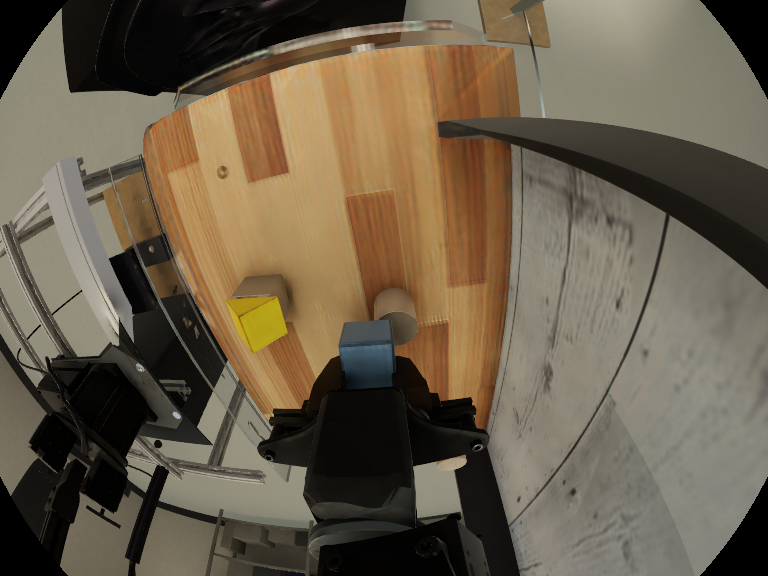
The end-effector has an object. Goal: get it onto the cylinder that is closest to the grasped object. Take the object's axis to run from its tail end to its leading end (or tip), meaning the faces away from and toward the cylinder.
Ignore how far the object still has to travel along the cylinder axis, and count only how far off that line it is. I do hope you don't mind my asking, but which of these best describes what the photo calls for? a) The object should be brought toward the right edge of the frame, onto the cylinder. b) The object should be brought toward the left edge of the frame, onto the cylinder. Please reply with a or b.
a
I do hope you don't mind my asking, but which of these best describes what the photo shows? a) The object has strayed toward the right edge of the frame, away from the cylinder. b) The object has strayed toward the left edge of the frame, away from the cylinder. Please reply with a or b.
b
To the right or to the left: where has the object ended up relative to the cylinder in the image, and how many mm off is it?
To the left, 17 mm
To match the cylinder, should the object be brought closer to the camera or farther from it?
Closer
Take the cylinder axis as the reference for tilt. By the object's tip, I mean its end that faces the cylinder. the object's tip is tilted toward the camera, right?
no
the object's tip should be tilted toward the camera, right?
yes
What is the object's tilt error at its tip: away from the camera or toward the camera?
The tip is off by 13° away from the camera.
